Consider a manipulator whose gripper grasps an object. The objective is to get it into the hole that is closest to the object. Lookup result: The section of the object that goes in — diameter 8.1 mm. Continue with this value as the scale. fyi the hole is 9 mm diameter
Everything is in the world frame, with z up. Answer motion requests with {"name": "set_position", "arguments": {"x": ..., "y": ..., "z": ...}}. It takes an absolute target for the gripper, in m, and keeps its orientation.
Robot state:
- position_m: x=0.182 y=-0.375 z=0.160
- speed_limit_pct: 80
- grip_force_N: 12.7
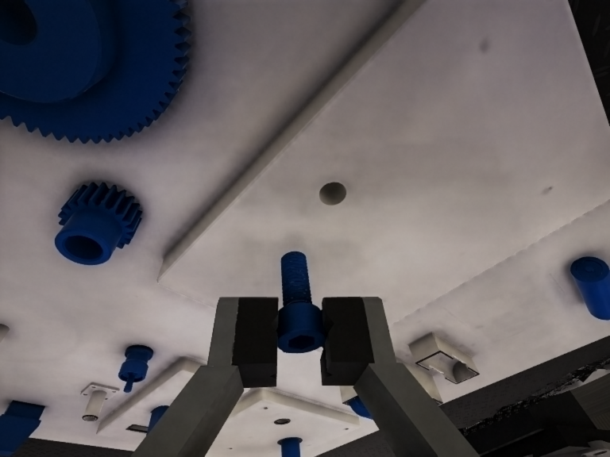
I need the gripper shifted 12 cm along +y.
{"name": "set_position", "arguments": {"x": 0.182, "y": -0.255, "z": 0.160}}
